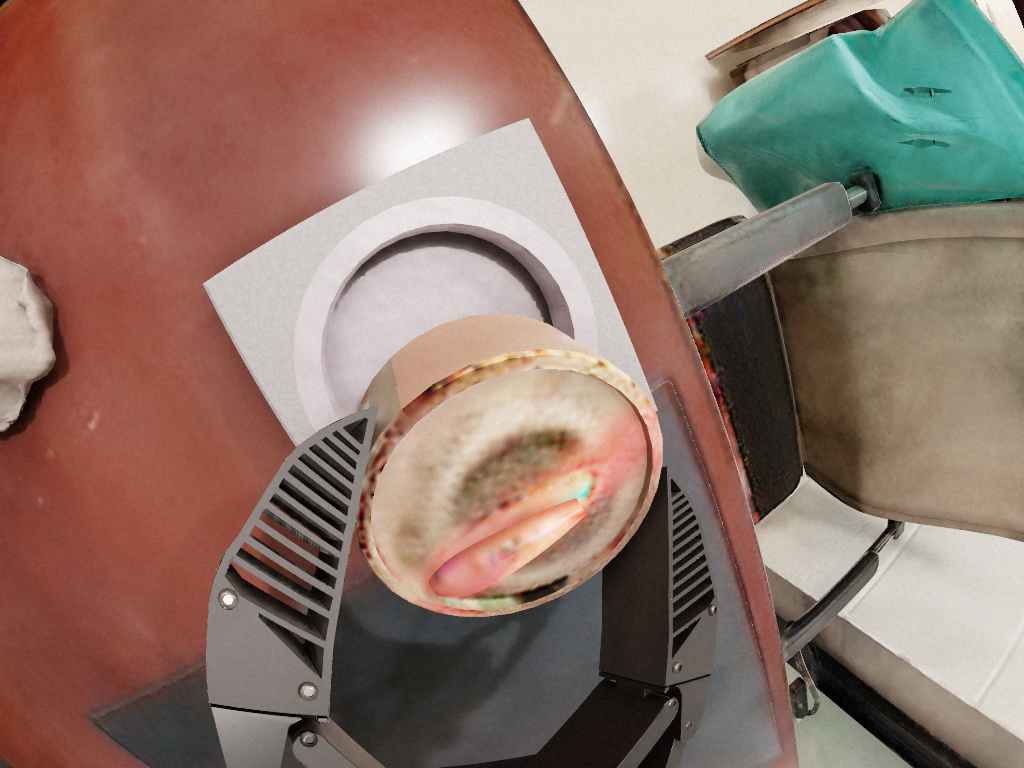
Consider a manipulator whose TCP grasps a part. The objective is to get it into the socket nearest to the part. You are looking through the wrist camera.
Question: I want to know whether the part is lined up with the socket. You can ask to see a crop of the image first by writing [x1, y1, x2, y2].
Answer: [130, 80, 700, 650]
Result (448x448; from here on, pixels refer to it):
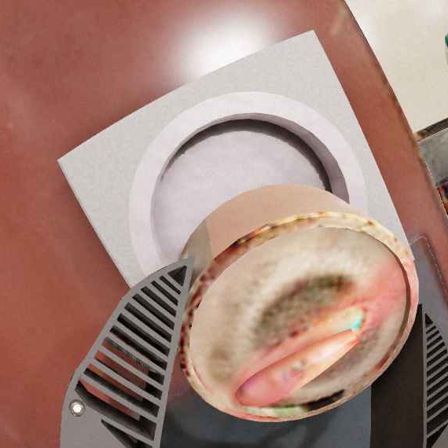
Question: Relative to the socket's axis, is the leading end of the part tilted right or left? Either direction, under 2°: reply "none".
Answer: left
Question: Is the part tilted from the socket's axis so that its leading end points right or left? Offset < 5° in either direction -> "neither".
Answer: neither
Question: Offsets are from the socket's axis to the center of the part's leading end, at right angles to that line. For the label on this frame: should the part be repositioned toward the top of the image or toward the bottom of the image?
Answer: Top
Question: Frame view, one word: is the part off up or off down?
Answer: down
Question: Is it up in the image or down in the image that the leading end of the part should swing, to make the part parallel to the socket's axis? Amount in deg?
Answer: 12° down
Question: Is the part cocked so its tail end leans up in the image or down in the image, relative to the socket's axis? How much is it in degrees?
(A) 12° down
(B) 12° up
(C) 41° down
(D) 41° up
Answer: A
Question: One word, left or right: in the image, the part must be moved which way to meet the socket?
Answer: left
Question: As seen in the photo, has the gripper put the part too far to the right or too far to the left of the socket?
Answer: It has put it too far to the right.
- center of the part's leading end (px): [279, 284]
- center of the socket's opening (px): [254, 216]
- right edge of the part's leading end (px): [370, 273]
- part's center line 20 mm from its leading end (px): [296, 314]
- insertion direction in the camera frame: [-0.28, -0.19, 0.94]
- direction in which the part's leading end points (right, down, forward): [-0.32, -0.39, 0.86]
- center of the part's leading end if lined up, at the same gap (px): [258, 220]
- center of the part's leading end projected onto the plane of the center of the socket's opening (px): [274, 277]
